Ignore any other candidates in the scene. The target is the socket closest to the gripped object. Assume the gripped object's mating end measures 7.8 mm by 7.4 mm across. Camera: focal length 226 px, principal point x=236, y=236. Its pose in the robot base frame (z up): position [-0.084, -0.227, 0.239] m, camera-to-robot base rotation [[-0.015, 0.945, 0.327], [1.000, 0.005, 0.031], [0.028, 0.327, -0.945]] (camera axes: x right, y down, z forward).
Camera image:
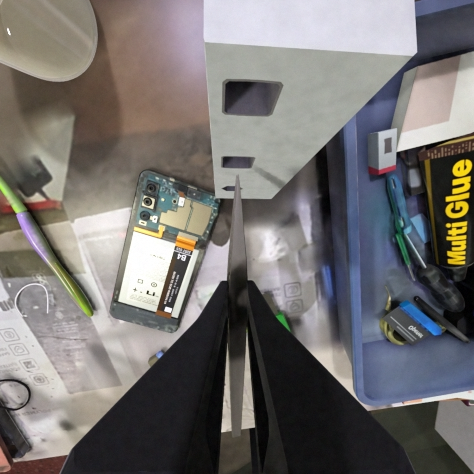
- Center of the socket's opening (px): x=237, y=162
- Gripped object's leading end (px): x=237, y=174
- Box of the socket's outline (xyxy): [222, 156, 254, 168]
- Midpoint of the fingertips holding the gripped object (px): x=237, y=289
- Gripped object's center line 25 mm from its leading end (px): x=237, y=231
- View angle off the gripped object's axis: 84°
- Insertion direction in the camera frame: [0.00, -1.00, 0.06]
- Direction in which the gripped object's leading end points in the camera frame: [0.00, -0.99, -0.17]
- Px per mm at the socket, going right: 2.2
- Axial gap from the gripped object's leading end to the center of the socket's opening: 7.2 mm
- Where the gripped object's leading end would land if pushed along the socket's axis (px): x=237, y=158
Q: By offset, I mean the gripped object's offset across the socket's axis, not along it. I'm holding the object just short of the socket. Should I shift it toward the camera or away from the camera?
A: I should shift it away from the camera.
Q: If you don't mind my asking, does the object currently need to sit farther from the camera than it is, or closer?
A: farther
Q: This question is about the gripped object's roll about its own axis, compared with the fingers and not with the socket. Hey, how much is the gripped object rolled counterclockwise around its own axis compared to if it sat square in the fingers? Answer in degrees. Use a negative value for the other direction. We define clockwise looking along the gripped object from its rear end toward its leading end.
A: -13
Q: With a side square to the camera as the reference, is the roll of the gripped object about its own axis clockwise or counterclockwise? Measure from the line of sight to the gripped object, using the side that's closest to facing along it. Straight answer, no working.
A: Clockwise
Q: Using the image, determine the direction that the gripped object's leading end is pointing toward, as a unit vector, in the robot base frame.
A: [-0.99, -0.01, -0.16]
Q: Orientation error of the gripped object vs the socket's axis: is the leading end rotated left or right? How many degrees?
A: 0°
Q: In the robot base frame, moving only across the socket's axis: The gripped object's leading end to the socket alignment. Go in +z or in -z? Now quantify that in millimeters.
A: 4.4 mm -z
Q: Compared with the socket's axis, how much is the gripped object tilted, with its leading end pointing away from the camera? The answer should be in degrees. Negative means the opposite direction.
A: -13
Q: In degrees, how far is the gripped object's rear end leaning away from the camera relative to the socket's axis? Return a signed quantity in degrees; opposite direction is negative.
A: 13
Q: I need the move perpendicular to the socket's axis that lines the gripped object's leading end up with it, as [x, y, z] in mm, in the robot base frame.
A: [1.8, 0.1, -4.4]
